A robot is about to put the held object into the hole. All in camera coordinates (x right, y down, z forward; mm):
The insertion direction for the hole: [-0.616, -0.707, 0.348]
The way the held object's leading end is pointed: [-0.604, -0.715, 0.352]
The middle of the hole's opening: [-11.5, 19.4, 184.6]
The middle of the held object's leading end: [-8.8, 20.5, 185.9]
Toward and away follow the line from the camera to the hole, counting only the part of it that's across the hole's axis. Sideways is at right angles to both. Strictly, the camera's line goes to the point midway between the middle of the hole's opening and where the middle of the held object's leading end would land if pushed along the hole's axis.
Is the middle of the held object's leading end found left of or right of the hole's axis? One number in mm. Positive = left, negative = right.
-1.5
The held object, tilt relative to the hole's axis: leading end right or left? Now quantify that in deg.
Right, 1°
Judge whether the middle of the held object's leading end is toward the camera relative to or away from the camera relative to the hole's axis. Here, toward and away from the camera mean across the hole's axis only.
Away
